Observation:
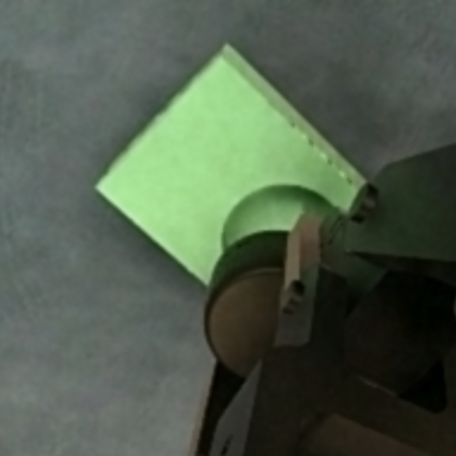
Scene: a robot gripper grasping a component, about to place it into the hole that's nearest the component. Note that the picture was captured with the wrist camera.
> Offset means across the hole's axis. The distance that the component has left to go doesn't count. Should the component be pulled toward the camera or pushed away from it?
pulled

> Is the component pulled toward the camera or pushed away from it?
pushed

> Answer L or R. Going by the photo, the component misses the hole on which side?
L
